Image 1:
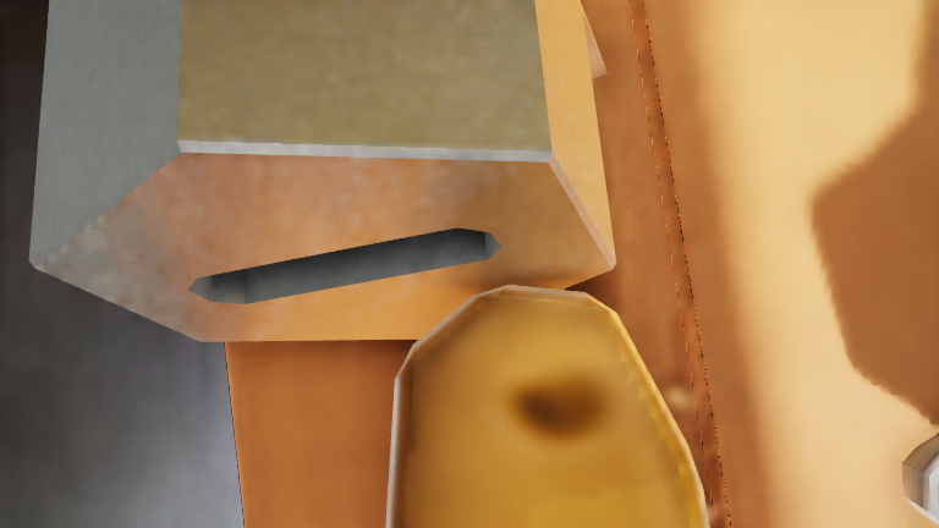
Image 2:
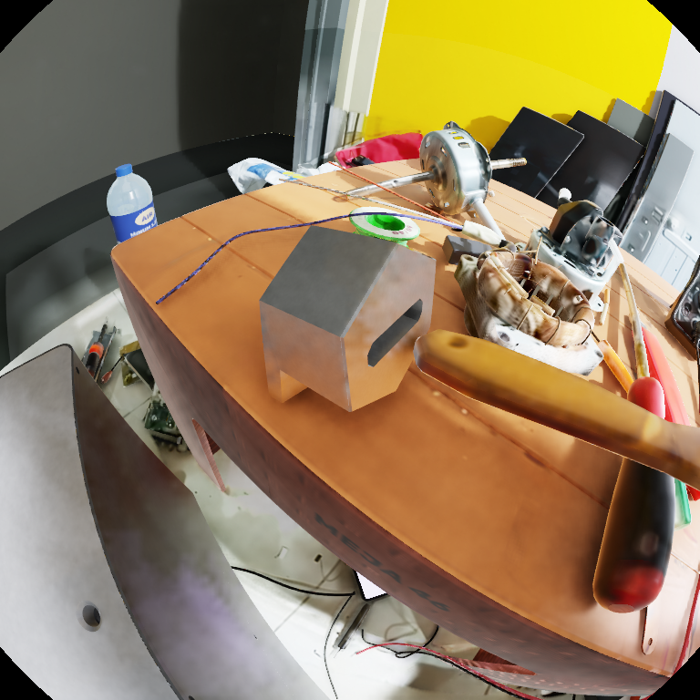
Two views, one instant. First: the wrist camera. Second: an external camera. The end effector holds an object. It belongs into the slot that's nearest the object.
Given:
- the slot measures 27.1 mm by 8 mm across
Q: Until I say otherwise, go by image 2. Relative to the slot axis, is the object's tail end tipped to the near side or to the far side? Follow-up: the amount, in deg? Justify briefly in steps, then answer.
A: If it were straight, the object would be seen about 70° from end-on
It's seen about 72° from end-on
Its tail end leans 72 - 70 = 2° to the far side, so its leading end points to the near side
Answer: 2° to the far side
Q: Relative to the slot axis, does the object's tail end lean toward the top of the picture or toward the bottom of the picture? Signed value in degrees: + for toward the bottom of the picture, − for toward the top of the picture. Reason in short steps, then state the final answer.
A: Leading end at (418, 341)
50 mm back along its center line: (569, 405)
If it were straight, that would be at (569, 407)
The difference has a component of 2.0 px toward the top of the picture
At about 3.62 px/mm, that's 2.0 / 3.62 = 0.6 mm
Its tail end leans asin(0.6 / 50) = 1° that way, so its leading end points toward the bottom of the picture
Answer: -1
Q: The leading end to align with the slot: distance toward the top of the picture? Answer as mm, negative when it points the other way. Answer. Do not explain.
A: 0.5
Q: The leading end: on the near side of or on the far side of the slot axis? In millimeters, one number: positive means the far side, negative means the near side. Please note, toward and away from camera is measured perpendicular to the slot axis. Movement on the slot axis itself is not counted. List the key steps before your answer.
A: Image 2: leading end at (418, 341), slot at (398, 330)
Image 1: leading end at (518, 288), slot at (341, 269)
Let g be the gap along the axis, d the offset away from image 2's camera, and s the offset downward in image 2
s ≈ 0.5 mm
In image 2 it looks 7.1 mm out along the axis: 0.92 g + 0.4 d = 7.1
In image 1 it looks 15.9 mm across the axis (right is positive): 0.95 d - 0.33 s = 15.9
Solving: g = 0.4 mm, d = 16.9 mm
Answer: 16.9
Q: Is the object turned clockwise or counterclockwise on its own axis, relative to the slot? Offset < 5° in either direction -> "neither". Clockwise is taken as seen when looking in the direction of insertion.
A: Clockwise
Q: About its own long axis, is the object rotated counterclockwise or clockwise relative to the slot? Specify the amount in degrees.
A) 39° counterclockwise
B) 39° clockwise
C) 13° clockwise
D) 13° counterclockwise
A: C
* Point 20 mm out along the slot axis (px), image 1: (349, 512)
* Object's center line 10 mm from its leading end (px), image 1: (531, 396)
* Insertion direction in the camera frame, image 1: [-0.08, -0.93, 0.35]
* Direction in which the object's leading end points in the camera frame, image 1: [-0.10, -0.93, 0.35]
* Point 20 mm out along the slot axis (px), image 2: (467, 360)
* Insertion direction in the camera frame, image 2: [-0.78, -0.37, 0.50]
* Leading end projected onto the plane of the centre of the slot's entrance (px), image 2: (417, 340)
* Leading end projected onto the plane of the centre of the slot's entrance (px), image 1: (517, 286)
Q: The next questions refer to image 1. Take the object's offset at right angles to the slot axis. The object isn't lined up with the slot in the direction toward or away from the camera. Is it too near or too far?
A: Too far
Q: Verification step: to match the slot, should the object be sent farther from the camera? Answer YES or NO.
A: NO
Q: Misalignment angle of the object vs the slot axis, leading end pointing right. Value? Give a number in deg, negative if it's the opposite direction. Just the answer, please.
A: -1
